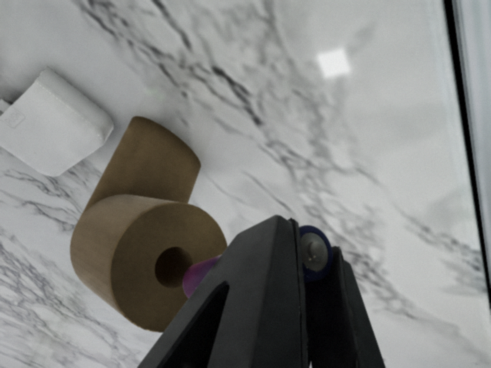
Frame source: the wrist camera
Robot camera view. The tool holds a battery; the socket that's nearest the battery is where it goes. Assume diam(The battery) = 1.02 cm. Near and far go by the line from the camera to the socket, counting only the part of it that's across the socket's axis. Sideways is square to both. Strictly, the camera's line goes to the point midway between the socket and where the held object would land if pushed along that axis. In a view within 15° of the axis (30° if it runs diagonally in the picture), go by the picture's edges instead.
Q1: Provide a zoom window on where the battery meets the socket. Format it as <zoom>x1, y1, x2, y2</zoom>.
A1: <zoom>70, 210, 210, 350</zoom>
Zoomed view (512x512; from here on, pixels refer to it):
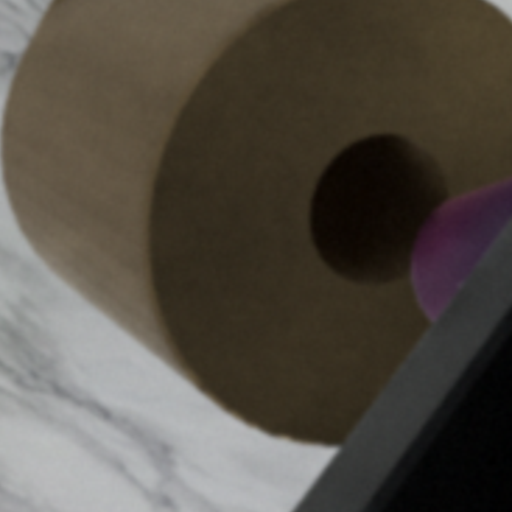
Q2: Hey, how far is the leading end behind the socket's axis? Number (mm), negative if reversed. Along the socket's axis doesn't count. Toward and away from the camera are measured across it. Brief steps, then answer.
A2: Leading end at (471, 270), socket at (380, 209)
Gap along the axis ≈ 19.2 mm
Pushed straight in, it lands at (357, 218)
Its miss has a component of 17.1 px toward the viewer
Scale that way ≈ 11.27 px/mm
Offset = 17.1 / 11.27 = 1.5 mm
Answer: -1.5
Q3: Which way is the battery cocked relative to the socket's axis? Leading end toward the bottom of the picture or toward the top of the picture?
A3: Down
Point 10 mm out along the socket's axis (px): (437, 233)
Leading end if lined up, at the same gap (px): (496, 259)
